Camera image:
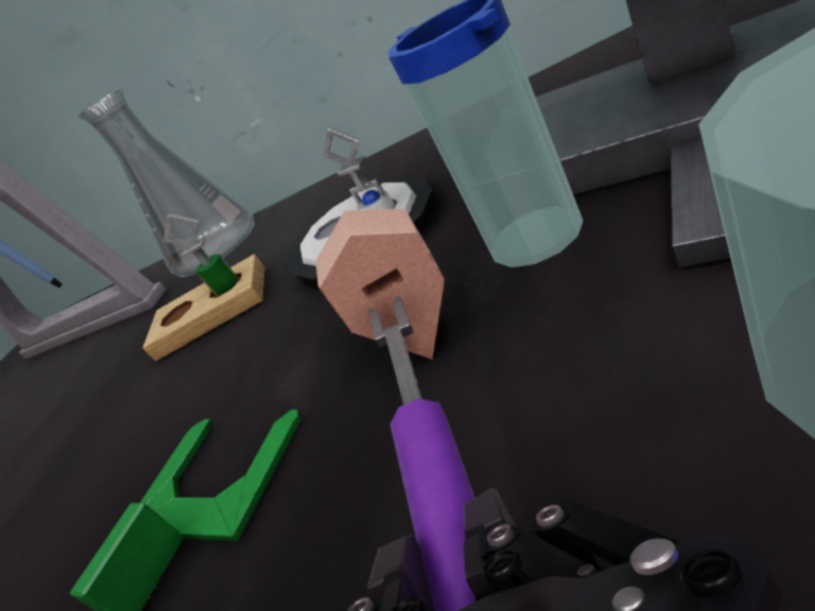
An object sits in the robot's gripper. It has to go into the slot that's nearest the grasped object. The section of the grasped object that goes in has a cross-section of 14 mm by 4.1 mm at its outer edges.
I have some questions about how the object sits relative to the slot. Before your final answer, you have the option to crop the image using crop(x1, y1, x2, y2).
crop(320, 230, 470, 380)
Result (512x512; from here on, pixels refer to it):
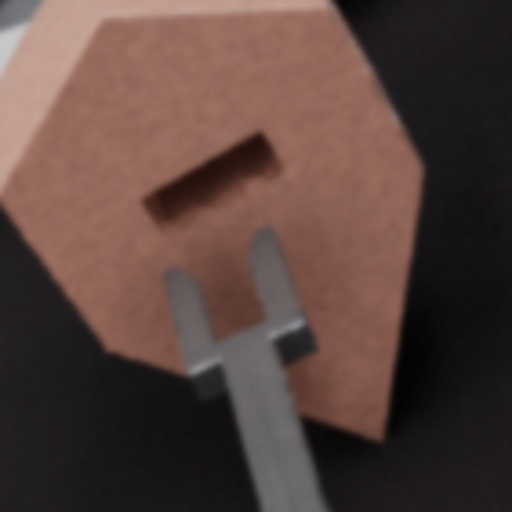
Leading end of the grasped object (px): (223, 260)
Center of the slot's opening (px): (213, 185)
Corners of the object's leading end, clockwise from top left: (161, 271), (271, 221), (284, 249), (175, 297)
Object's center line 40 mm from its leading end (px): (280, 459)
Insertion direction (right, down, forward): [-0.17, -0.49, 0.85]
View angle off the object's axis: 31.2°
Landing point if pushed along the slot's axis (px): (219, 247)

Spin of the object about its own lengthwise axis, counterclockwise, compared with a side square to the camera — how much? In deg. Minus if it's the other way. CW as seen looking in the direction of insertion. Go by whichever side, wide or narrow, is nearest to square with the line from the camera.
9.4

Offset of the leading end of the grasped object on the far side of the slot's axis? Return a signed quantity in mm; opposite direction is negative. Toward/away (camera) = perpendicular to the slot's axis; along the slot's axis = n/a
8.2

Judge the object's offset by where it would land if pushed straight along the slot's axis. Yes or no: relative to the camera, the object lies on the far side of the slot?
Yes

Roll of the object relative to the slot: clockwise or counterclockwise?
Clockwise

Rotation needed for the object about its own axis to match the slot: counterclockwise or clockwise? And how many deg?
Counterclockwise, 5.9°
